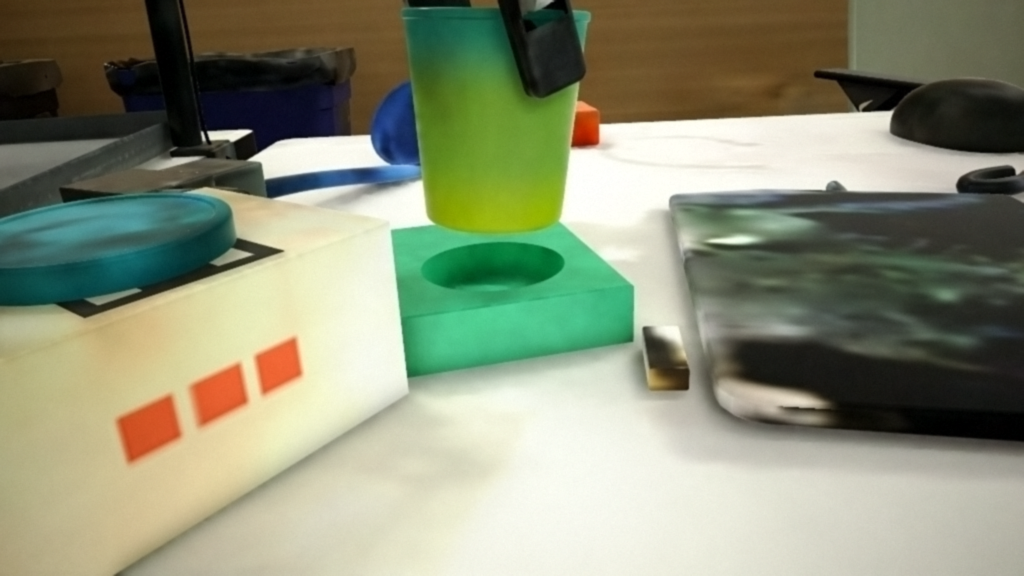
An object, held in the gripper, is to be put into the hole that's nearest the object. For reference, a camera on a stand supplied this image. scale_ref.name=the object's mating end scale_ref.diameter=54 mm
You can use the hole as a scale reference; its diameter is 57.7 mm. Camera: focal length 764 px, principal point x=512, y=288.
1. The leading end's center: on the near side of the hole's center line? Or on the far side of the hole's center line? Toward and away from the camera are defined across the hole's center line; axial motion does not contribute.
Near side

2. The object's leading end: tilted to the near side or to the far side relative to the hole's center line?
Near side

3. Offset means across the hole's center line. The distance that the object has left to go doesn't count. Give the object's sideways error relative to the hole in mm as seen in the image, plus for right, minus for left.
+1.6 mm

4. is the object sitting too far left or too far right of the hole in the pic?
too far right

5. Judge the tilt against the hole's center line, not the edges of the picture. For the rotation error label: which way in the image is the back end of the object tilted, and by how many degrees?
Right, 3.9°

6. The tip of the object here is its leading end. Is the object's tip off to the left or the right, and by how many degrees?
The left, 3.9°
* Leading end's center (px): x=494, y=218
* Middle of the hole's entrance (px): x=492, y=264
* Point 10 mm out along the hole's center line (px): x=491, y=240
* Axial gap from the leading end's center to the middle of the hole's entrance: 20.9 mm
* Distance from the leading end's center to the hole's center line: 7.2 mm
